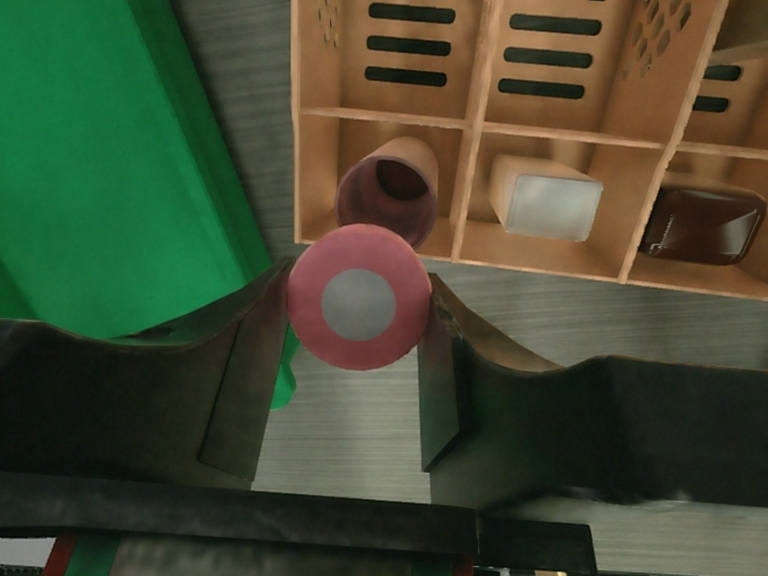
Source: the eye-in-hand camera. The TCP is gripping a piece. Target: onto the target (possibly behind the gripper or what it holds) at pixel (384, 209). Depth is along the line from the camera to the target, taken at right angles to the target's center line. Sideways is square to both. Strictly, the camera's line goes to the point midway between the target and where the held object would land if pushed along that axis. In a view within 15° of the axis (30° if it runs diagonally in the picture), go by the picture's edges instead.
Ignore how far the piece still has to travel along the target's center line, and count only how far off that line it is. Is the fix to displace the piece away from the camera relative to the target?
No
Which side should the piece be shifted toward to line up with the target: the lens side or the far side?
the lens side
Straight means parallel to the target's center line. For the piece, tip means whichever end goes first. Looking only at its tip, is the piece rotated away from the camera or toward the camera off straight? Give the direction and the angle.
Away from the camera, 13°
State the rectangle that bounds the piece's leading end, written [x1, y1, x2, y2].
[299, 223, 425, 347]
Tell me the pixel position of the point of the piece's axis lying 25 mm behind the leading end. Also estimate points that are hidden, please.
(358, 305)
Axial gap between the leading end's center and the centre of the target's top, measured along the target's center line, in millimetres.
Unclear from nearly end-on: probably 22 to 39 mm. A look from the side would settle it.
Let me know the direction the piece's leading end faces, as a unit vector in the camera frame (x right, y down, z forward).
[-0.01, -0.21, 0.98]
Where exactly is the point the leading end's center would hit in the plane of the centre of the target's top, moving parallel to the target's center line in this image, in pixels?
(375, 258)
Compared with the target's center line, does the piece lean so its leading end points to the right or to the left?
left
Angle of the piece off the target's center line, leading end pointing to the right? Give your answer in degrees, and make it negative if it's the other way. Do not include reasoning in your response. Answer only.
-2
